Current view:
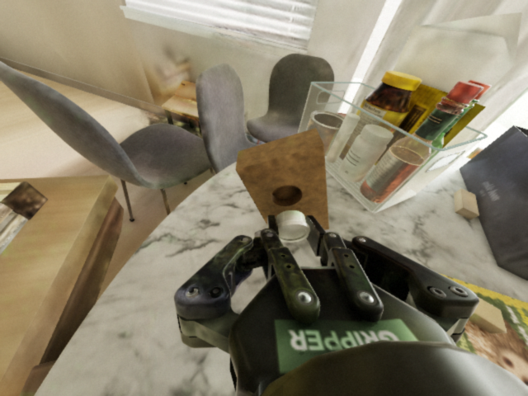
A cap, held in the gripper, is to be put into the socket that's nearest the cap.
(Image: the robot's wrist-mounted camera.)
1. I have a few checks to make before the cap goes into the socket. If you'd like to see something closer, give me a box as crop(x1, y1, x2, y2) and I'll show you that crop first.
crop(240, 160, 340, 260)
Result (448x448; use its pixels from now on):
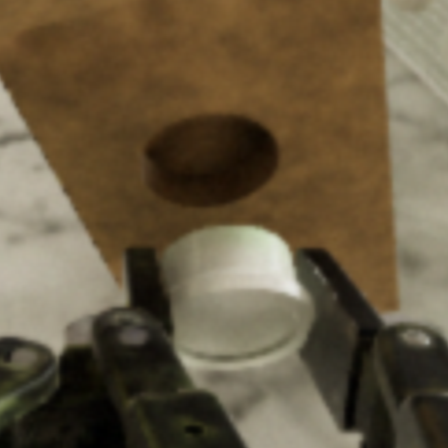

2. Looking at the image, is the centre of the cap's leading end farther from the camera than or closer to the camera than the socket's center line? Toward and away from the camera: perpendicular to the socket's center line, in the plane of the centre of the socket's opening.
Farther

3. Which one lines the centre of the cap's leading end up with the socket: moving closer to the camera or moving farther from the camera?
Closer
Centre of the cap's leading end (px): [224, 263]
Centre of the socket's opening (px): [208, 163]
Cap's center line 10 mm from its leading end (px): [229, 303]
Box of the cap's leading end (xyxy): [158, 224, 290, 297]
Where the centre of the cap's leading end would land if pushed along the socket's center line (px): [215, 203]
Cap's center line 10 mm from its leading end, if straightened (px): [229, 302]
